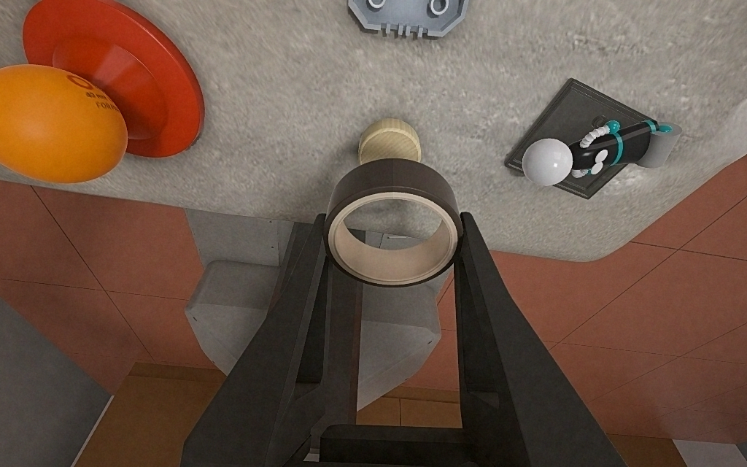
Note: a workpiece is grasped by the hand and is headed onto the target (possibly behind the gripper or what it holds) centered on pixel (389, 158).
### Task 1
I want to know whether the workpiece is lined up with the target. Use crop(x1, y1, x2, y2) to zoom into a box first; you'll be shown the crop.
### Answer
crop(310, 60, 550, 300)
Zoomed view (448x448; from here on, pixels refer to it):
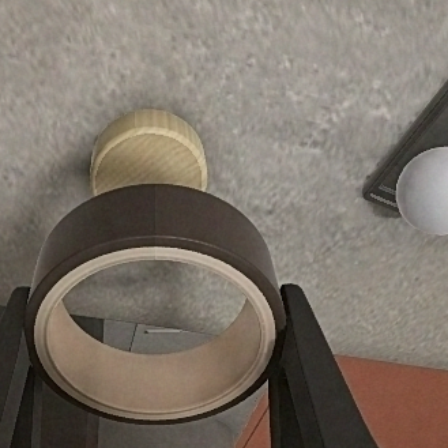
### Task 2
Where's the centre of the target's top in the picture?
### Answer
(148, 184)
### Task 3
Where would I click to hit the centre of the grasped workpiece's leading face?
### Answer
(153, 287)
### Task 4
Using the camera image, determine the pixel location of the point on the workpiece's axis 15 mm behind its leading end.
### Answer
(153, 338)
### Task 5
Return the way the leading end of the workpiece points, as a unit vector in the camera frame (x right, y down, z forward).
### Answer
[0.04, -0.68, 0.73]
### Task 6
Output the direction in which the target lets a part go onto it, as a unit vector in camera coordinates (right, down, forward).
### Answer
[0.02, -0.70, 0.72]
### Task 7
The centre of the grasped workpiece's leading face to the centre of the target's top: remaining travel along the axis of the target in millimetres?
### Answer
48.7 mm
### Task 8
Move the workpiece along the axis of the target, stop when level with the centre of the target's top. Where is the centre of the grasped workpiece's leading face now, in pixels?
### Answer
(148, 169)
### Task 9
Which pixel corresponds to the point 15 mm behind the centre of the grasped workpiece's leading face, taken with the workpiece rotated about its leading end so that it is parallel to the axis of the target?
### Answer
(155, 339)
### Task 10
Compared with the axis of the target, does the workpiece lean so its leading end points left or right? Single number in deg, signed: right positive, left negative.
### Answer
1
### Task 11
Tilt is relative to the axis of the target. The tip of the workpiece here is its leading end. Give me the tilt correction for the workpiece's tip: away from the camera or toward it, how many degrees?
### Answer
Toward the camera, 2°
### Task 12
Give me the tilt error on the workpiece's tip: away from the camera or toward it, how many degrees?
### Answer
Away from the camera, 2°
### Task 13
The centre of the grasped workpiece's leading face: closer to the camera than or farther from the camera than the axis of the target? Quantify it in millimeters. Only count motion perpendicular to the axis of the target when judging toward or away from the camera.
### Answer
Closer, 4.5 mm
